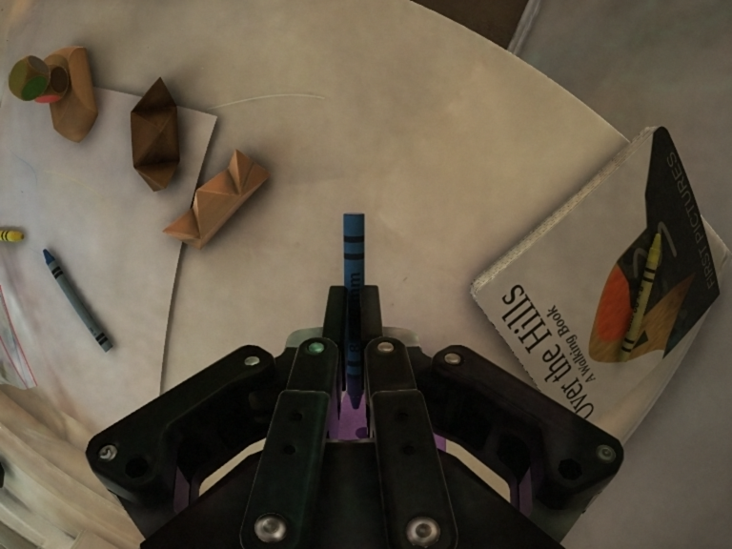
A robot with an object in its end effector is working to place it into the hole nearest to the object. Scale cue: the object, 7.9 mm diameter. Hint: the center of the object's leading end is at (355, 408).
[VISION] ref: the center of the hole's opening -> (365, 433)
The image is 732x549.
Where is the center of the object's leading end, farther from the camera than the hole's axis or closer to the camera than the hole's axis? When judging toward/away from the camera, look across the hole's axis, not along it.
Farther
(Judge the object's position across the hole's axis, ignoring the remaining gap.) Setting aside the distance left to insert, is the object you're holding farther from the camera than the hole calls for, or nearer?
Farther
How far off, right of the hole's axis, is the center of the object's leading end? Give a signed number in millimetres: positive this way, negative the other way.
-5.5
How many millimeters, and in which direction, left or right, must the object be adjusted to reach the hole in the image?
5.5 mm, right
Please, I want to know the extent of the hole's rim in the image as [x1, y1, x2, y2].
[355, 427, 375, 440]
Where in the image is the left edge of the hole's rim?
(355, 432)
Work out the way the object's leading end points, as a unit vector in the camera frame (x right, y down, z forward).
[0.00, 0.97, 0.26]
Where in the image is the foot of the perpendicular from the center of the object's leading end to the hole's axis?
(367, 419)
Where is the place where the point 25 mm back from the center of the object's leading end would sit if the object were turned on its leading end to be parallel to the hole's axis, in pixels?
(360, 361)
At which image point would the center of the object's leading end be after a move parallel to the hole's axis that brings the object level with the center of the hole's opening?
(354, 422)
